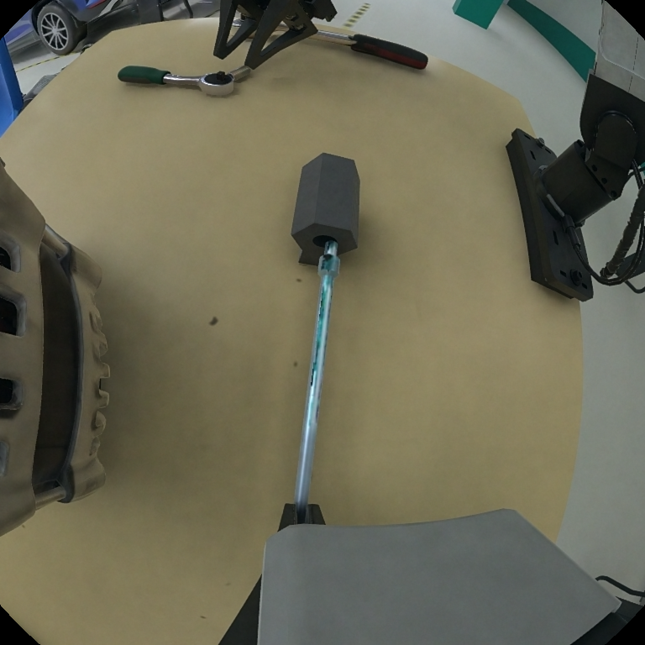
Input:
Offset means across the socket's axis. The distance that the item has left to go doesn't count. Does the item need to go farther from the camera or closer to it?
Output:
Farther from the camera, by 1.6 mm.
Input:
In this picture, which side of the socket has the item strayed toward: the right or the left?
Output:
It has strayed toward the right.
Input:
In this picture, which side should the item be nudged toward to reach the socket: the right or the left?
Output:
It should be nudged toward the left.
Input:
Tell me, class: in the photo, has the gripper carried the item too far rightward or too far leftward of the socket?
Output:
It has carried it too far rightward.
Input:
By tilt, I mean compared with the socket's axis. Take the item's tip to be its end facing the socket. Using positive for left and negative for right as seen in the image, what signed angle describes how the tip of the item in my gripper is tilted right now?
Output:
-2°
